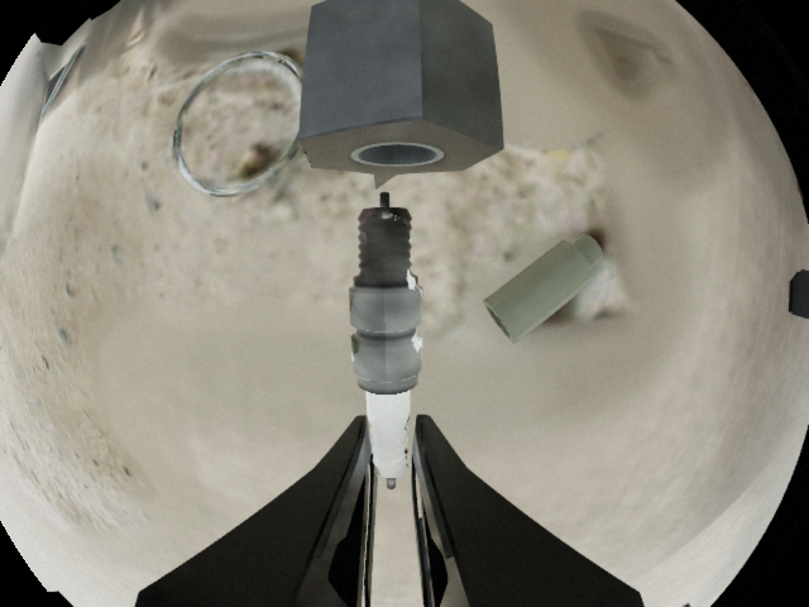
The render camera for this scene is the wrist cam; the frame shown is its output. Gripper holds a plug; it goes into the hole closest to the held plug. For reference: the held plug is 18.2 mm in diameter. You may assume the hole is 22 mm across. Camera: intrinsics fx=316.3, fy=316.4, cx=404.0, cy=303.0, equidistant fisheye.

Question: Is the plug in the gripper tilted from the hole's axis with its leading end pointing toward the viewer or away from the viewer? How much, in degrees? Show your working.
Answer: Leading end at (384, 191)
50 mm back along its center line: (387, 384)
If it were straight, that would be at (387, 385)
The difference has a component of 0.3 px away from the viewer
At about 1.63 px/mm, that's 0.3 / 1.63 = 0.2 mm
Its tail end leans asin(0.2 / 50) = 0° that way
Answer: 0°

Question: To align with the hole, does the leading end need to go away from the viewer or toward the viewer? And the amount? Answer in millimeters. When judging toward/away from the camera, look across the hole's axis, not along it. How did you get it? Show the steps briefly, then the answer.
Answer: Leading end at (384, 191), hole at (397, 155)
Gap along the axis ≈ 12.1 mm
Pushed straight in, it lands at (384, 143)
Its miss has a component of 12.1 px toward the viewer
Scale that way ≈ 1.03 px/mm
Offset = 12.1 / 1.03 = 11.7 mm
Answer: 11.7 mm away
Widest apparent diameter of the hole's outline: 79 px
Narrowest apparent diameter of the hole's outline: 20 px
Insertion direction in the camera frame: [-0.01, -0.98, -0.20]
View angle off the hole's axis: 75°
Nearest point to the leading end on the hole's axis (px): (397, 197)
